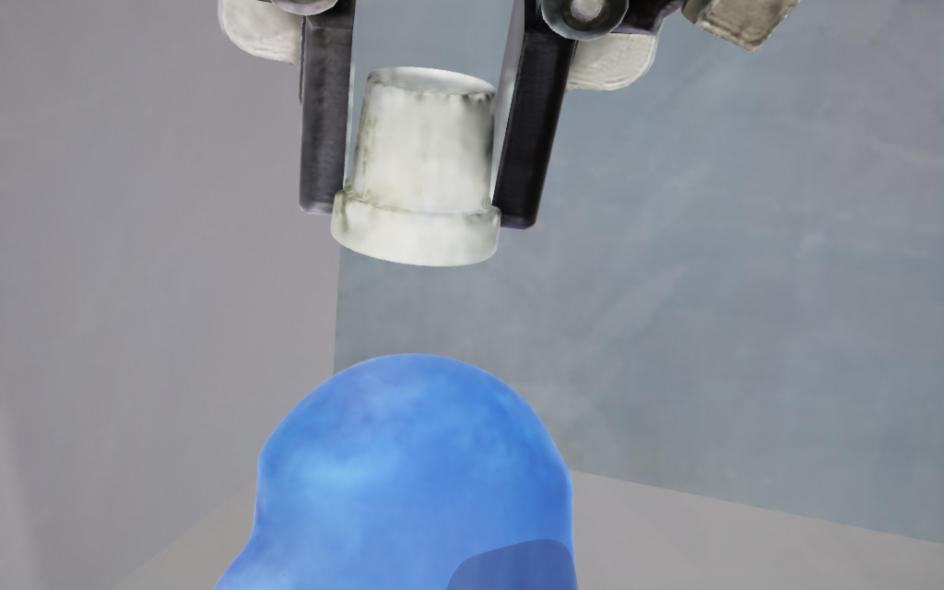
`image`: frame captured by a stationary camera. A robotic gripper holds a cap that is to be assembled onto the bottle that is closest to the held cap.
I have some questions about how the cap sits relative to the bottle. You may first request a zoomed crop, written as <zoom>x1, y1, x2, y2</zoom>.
<zoom>150, 0, 630, 480</zoom>
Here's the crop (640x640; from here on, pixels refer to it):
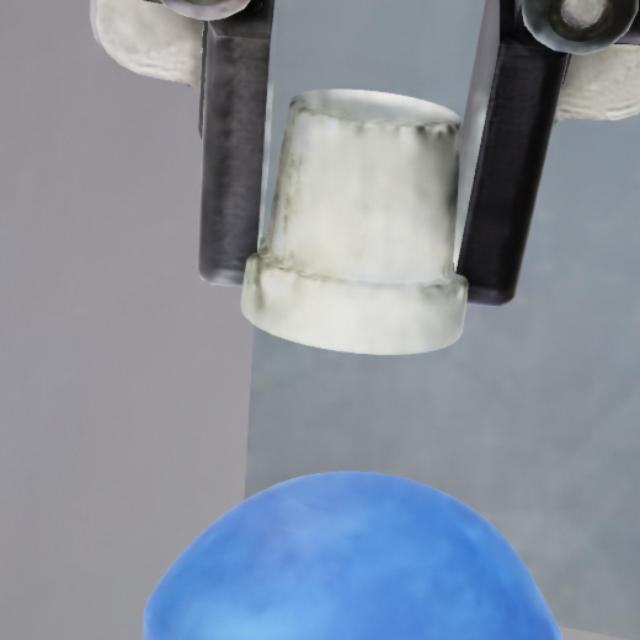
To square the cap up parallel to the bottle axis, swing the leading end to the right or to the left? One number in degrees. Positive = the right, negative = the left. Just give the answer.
3
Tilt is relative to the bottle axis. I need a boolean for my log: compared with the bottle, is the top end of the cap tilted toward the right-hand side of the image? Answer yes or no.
yes
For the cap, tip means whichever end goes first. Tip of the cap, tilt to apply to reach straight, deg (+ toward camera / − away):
2°
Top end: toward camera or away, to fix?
away
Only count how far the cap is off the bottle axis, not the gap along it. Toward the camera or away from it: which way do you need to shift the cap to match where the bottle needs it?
Away
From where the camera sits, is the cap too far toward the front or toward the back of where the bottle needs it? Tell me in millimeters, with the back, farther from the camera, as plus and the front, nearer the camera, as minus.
-7.1 mm
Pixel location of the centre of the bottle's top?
(348,482)
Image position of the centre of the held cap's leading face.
(351,320)
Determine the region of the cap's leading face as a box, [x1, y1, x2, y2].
[240, 288, 462, 355]
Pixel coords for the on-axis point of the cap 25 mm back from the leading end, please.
(376,105)
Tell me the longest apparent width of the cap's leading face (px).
223 px
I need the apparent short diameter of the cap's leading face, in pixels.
63 px
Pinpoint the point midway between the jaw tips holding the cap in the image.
(356,241)
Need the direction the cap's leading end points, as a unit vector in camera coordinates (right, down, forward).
[-0.12, 0.94, 0.31]
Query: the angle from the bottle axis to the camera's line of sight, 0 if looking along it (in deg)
72°
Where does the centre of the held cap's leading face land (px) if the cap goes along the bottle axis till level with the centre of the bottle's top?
(340,501)
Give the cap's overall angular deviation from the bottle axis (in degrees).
4°
